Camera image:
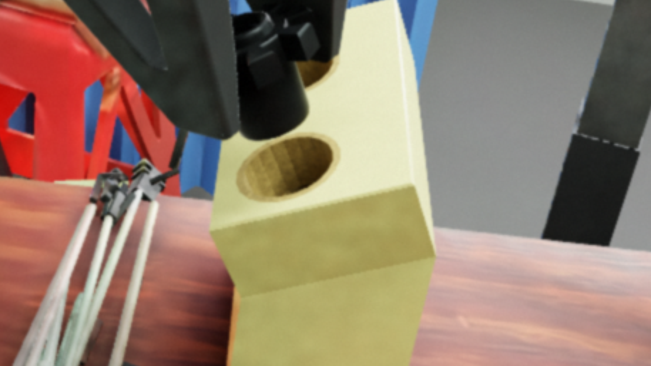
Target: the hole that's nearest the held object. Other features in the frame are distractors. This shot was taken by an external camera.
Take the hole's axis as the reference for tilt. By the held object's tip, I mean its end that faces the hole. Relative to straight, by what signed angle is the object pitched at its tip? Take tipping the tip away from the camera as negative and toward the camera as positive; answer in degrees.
+8°

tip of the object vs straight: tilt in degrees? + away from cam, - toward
-8°

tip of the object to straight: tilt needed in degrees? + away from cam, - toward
+8°

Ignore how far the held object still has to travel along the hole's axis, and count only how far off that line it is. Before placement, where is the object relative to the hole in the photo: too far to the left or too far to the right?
It's too far to the right.

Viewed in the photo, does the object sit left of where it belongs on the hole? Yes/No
No

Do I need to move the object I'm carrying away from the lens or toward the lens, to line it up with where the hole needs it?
I need to move it away from the lens.
